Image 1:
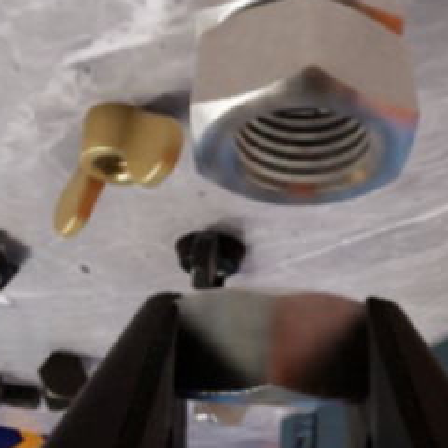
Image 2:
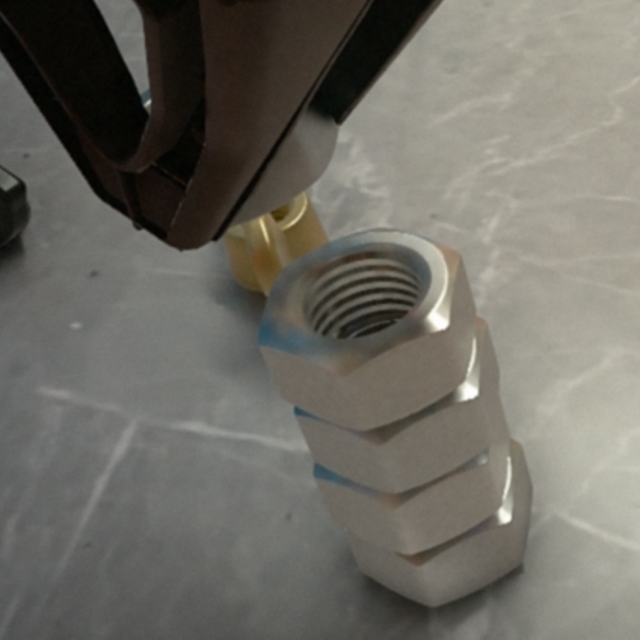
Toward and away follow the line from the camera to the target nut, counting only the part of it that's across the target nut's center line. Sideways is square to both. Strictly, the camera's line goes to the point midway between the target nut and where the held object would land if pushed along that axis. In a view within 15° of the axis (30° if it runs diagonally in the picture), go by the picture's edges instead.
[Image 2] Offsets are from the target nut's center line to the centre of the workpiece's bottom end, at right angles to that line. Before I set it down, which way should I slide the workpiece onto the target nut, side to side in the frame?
Right

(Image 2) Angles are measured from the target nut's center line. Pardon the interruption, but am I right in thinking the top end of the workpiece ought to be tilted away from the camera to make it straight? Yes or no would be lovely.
No

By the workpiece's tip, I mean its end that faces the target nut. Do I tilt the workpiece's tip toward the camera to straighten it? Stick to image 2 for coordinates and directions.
No.

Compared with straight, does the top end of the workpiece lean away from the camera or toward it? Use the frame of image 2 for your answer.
away

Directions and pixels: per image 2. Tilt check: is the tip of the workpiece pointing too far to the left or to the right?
right

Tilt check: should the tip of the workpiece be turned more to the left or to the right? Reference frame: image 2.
left

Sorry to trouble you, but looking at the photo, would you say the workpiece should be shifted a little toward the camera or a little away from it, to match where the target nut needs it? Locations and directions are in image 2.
toward
